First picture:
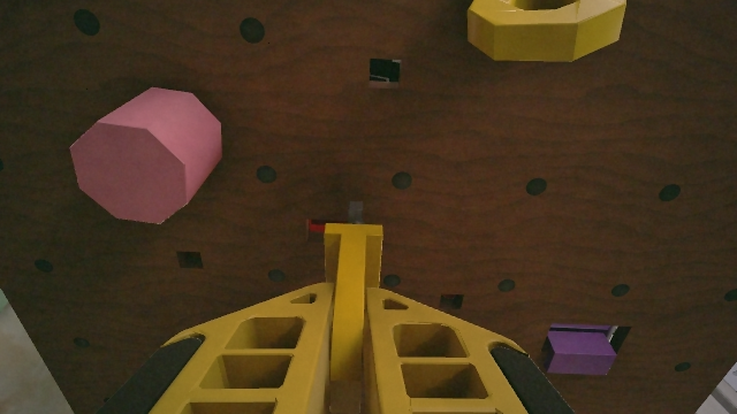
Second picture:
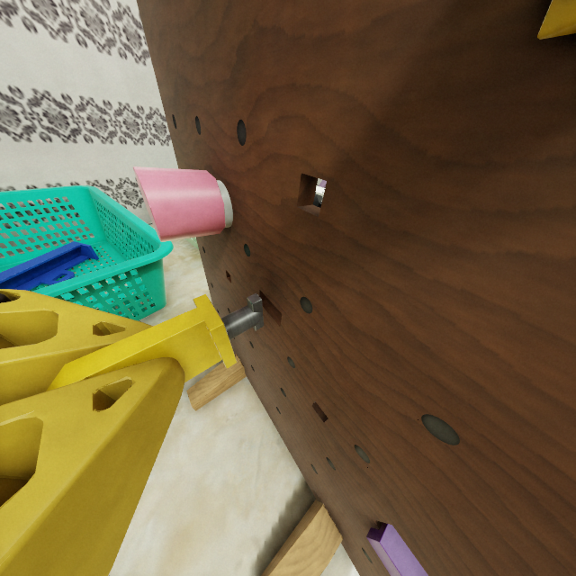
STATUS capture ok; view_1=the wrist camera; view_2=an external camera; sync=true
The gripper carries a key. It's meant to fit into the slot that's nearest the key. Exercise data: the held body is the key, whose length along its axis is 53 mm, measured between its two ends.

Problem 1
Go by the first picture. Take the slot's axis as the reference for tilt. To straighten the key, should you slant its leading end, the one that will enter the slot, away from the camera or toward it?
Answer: away
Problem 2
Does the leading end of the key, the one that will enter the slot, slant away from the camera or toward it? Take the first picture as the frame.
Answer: toward
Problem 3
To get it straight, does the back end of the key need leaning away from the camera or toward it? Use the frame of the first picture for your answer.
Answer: Toward the camera
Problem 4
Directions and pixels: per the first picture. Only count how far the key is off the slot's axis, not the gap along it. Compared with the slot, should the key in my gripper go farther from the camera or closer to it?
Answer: It should go farther from the camera.
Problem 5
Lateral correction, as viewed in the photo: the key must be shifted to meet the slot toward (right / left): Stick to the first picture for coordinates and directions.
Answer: Left
